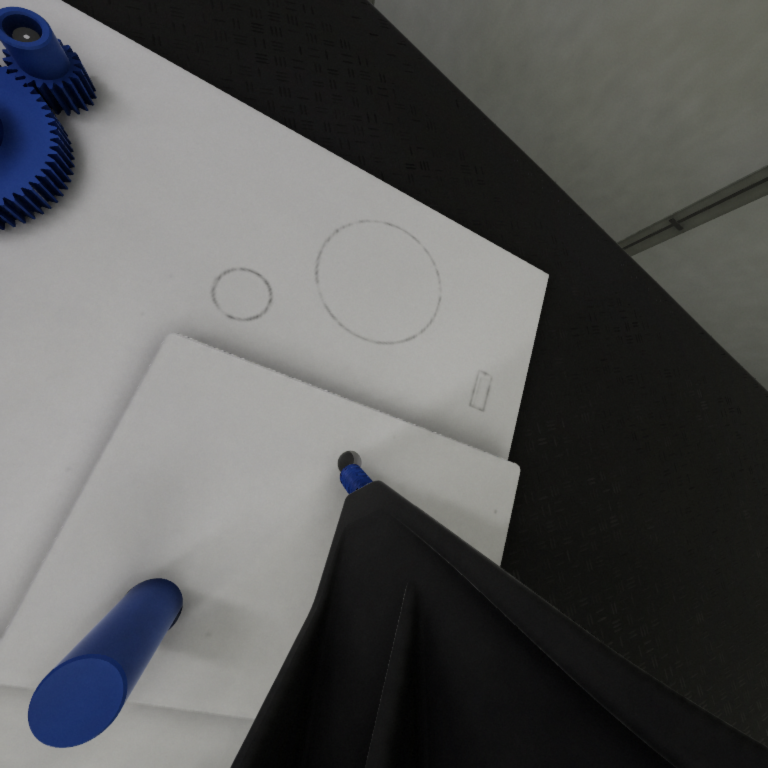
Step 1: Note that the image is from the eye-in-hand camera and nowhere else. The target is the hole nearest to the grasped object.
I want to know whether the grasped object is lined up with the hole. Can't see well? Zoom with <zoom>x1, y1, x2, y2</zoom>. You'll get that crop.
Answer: <zoom>300, 420, 400, 520</zoom>
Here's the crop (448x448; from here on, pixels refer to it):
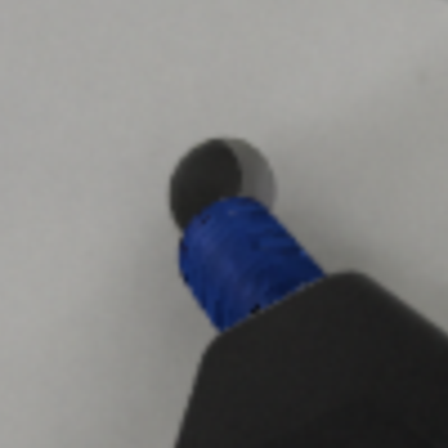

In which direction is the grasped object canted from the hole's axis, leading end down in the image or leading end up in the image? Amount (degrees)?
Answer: up, 17 degrees

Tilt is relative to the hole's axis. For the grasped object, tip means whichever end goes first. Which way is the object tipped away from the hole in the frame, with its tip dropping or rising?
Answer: rising

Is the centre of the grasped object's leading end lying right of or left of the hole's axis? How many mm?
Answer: left, 2 mm

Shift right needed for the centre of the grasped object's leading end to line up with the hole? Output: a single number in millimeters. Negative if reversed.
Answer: 2

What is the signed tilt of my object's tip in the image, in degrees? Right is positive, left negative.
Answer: -7°

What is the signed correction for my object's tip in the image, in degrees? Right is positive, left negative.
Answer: 7°

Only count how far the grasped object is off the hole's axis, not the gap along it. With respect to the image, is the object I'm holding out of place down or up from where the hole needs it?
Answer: down

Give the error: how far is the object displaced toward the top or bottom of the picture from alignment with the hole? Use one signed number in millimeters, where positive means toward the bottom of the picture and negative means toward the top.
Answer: +3 mm

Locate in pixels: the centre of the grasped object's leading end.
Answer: [227, 245]

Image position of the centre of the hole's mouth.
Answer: [223, 192]

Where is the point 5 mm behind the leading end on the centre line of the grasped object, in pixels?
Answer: [248, 273]

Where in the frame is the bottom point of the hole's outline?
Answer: [222, 248]

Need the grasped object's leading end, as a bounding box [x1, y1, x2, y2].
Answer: [175, 194, 277, 297]

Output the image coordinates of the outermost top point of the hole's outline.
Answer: [224, 137]

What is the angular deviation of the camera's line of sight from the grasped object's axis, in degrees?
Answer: 30 degrees

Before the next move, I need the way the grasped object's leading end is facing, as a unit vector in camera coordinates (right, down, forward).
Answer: [-0.40, -0.14, 0.91]

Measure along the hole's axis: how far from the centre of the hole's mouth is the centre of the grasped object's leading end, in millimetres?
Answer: Unclear from nearly end-on: probably 6 to 20 mm. A look from the side would settle it.

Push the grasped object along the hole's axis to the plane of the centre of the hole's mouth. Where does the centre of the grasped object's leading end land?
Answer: [200, 229]

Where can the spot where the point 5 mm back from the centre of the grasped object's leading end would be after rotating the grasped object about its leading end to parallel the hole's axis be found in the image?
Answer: [241, 253]
